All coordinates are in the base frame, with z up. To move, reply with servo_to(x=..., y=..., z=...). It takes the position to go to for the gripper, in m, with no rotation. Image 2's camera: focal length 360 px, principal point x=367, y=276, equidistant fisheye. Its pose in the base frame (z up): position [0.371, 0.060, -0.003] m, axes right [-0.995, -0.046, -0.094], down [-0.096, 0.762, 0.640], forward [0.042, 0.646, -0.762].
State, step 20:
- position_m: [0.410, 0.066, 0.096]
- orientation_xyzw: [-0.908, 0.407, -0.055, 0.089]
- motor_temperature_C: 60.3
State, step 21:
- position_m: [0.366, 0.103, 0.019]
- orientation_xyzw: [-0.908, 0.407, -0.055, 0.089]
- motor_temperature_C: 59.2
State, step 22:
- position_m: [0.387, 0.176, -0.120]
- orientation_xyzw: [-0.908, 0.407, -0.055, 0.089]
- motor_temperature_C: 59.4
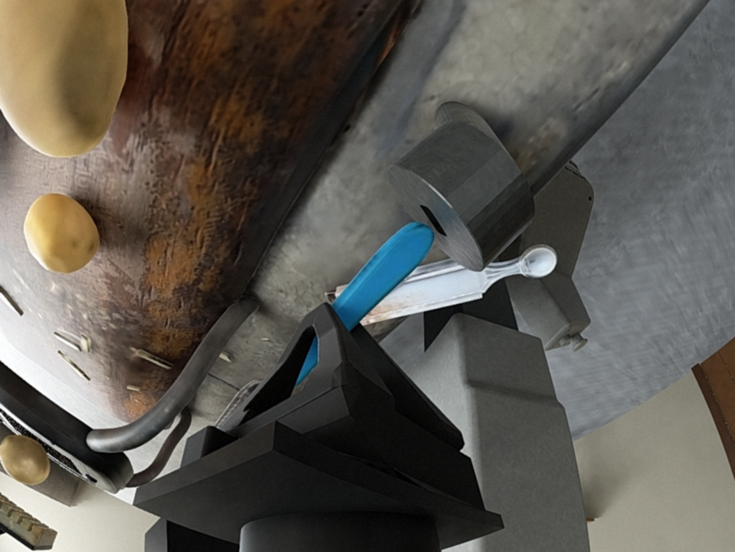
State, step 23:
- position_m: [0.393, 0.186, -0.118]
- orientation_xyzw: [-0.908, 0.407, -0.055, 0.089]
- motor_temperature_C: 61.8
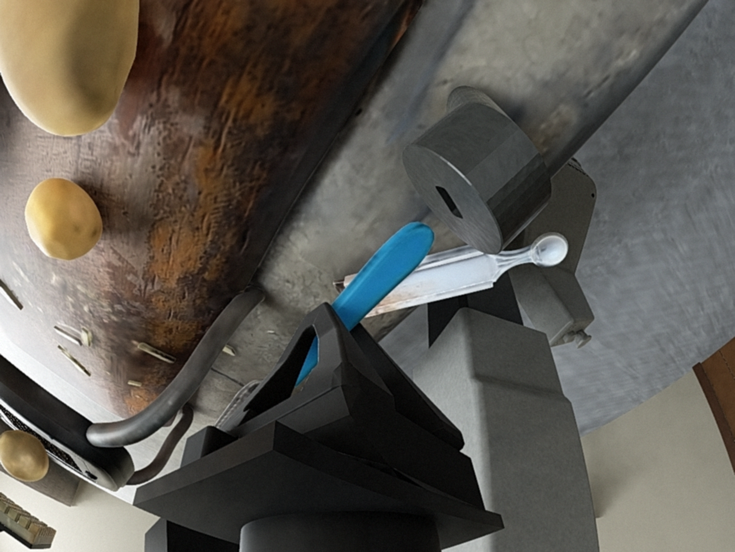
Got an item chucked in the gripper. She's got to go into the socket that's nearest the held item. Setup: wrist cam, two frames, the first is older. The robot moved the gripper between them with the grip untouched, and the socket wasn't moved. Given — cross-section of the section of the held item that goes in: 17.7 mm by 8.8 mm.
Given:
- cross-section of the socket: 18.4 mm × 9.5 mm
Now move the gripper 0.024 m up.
servo_to(x=0.393, y=0.186, z=-0.094)
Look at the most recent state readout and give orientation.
[-0.908, 0.407, -0.055, 0.089]
